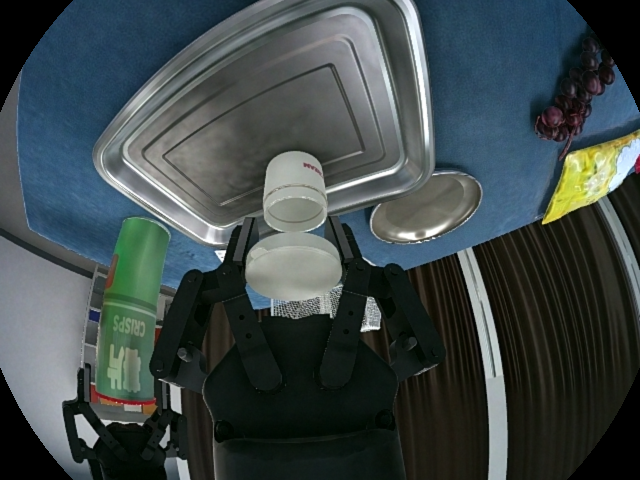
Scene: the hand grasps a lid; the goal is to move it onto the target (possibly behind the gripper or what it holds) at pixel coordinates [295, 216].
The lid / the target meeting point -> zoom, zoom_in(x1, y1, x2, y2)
zoom_in(180, 120, 360, 300)
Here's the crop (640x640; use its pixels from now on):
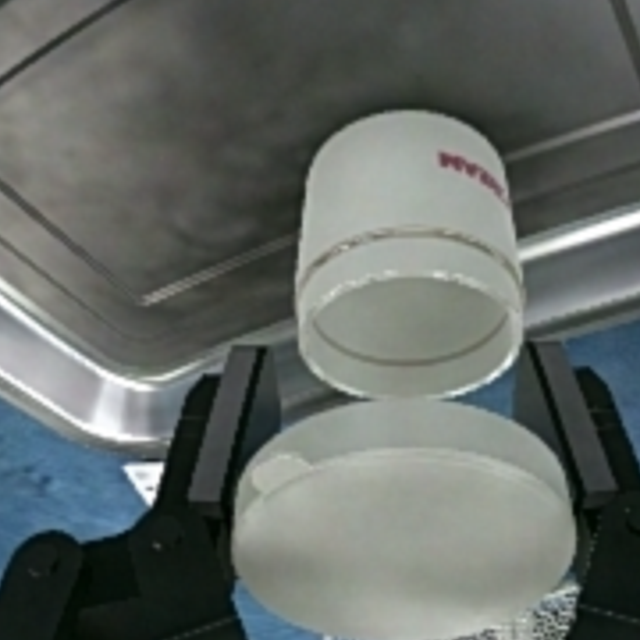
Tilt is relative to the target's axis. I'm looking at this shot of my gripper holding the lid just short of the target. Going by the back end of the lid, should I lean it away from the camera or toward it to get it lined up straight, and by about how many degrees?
Away from the camera, 12°
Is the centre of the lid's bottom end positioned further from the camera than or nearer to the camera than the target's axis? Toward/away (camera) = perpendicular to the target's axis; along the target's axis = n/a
Nearer
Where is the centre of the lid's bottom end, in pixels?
(402, 512)
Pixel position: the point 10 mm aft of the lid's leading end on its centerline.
(405, 564)
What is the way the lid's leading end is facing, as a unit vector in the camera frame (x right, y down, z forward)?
[-0.11, -0.74, 0.66]
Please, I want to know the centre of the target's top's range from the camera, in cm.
16.9 cm
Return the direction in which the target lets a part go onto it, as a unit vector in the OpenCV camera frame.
[-0.09, -0.87, 0.49]
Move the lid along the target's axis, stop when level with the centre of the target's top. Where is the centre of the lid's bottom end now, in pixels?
(395, 300)
